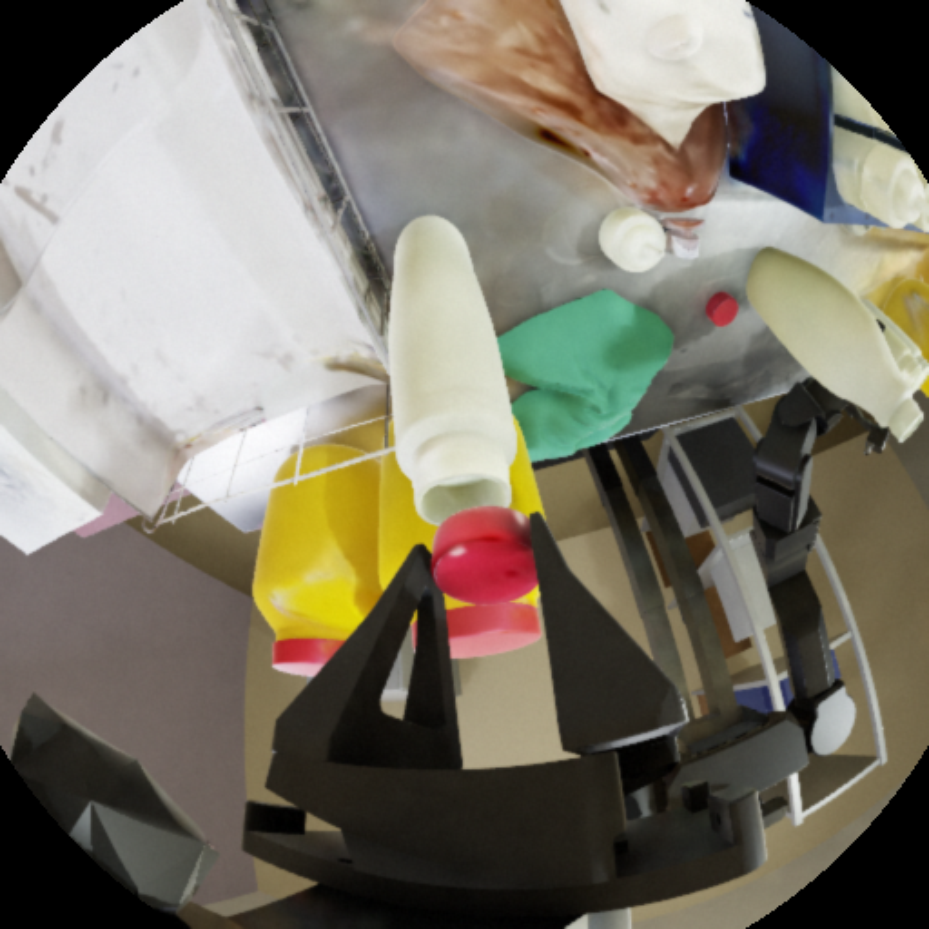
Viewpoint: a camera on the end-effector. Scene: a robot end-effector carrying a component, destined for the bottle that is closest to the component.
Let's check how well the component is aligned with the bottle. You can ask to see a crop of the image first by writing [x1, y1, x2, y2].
[360, 420, 590, 650]
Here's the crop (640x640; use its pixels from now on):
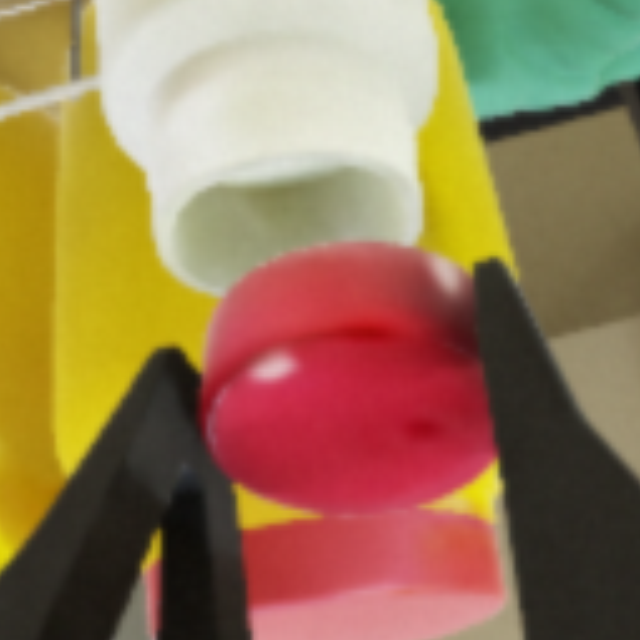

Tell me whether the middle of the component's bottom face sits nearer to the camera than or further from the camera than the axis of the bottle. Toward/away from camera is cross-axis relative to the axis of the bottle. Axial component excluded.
further

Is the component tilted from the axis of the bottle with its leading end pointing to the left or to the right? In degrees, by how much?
6° right

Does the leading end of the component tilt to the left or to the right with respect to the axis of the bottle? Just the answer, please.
right

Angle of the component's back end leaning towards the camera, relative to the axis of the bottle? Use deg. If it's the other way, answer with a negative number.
16

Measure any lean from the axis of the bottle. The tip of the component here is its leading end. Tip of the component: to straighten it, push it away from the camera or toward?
Toward
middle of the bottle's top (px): x=291, y=235
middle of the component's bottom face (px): x=355, y=350
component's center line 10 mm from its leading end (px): x=357, y=412
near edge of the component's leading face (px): x=346, y=239
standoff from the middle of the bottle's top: 0.0092 m
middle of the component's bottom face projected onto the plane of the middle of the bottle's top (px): x=345, y=288
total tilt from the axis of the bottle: 17°
